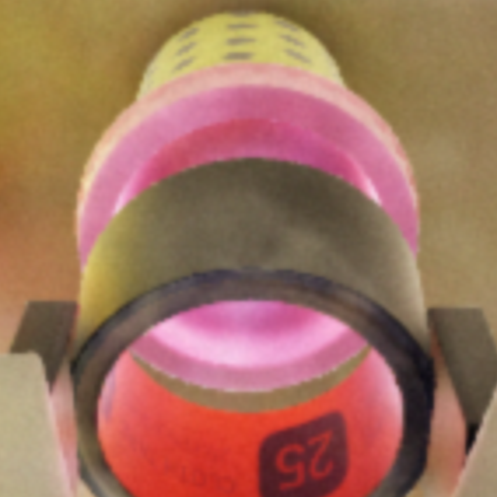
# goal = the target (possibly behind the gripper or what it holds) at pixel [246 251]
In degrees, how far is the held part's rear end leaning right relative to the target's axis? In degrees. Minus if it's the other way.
-1

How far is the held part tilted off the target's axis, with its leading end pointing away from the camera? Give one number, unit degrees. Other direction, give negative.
-5
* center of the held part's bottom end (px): [248, 305]
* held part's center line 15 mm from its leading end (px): [248, 372]
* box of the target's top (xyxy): [79, 90, 419, 393]
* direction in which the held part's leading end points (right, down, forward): [0.07, -0.62, 0.78]
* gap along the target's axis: 17.7 mm
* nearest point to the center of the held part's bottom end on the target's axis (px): [249, 310]
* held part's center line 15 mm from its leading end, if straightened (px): [250, 363]
